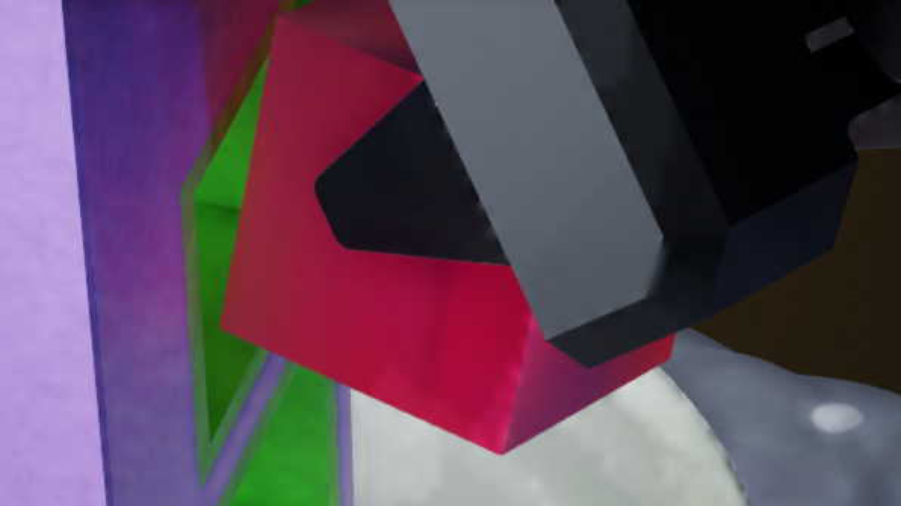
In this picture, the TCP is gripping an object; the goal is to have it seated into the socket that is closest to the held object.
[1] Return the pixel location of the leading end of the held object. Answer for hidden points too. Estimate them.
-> (338,133)

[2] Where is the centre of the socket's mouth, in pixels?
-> (259,211)

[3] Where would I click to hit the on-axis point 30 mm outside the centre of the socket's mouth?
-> (449,252)

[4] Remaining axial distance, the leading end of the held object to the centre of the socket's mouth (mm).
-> 11 mm

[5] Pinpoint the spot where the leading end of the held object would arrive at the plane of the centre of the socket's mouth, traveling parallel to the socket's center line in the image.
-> (268,118)

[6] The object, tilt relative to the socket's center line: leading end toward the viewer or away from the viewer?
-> away

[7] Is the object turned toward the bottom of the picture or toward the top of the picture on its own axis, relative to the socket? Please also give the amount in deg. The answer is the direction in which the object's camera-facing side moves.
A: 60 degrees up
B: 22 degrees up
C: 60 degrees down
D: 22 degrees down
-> B

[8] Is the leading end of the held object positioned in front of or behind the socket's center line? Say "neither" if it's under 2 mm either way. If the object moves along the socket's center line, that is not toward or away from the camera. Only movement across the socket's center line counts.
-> in front

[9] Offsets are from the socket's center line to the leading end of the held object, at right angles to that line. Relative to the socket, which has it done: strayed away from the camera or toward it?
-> toward

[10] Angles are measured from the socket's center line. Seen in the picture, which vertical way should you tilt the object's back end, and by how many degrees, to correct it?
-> Up, 10°
